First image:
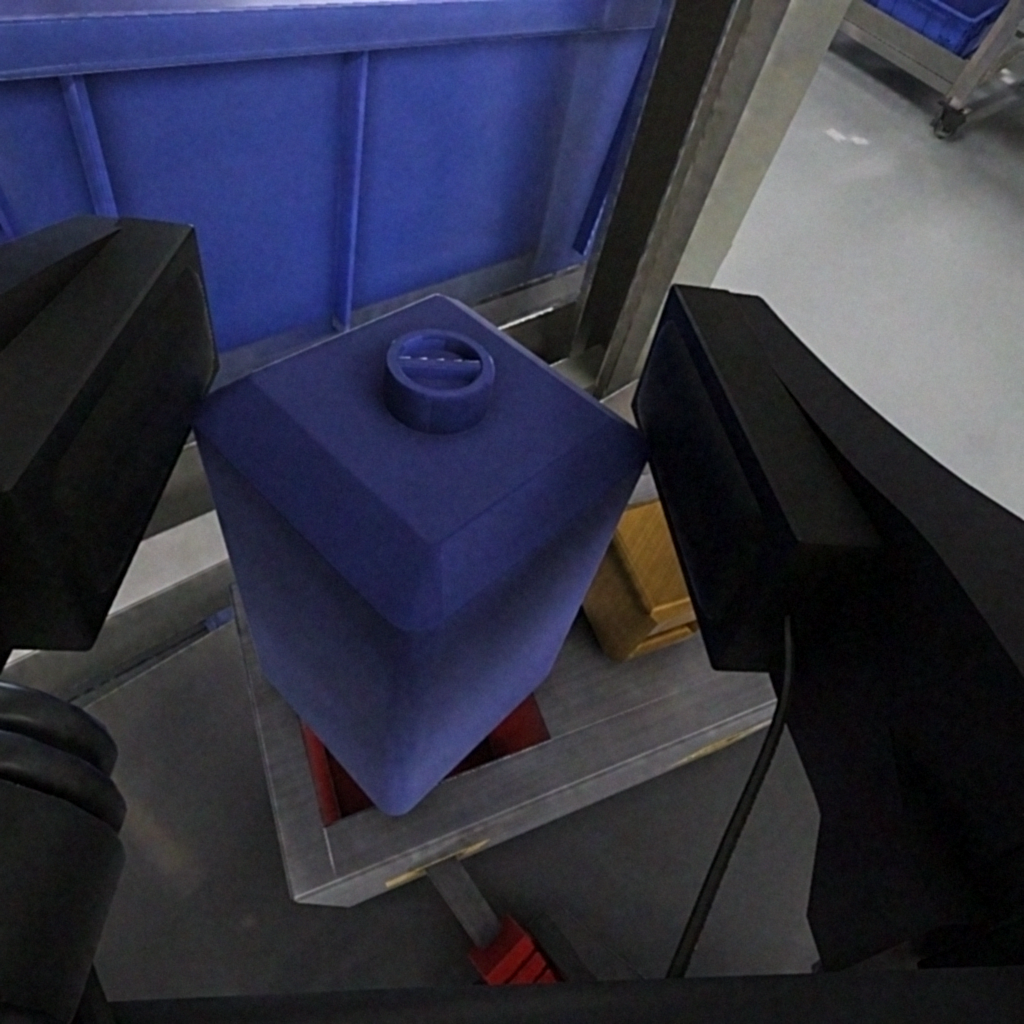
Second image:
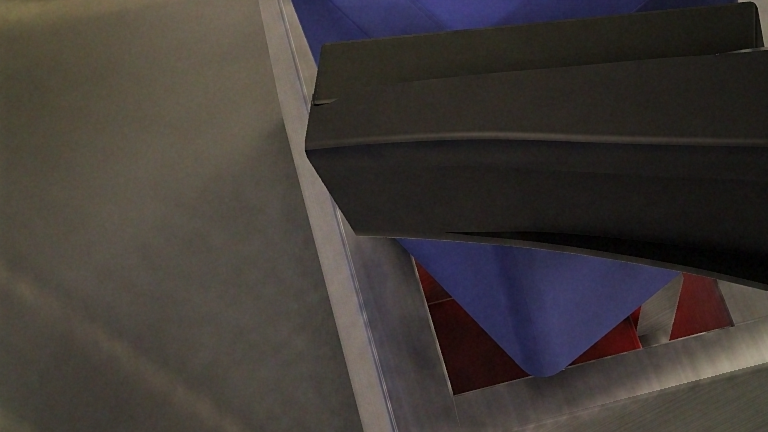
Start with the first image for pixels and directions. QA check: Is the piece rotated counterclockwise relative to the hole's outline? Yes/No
Yes
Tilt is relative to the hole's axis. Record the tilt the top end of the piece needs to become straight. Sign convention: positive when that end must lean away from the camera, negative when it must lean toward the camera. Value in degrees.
-8.1°
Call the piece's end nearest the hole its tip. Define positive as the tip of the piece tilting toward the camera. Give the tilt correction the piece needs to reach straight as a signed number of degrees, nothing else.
-8.1
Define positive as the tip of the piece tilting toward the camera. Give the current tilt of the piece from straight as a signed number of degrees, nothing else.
8.1
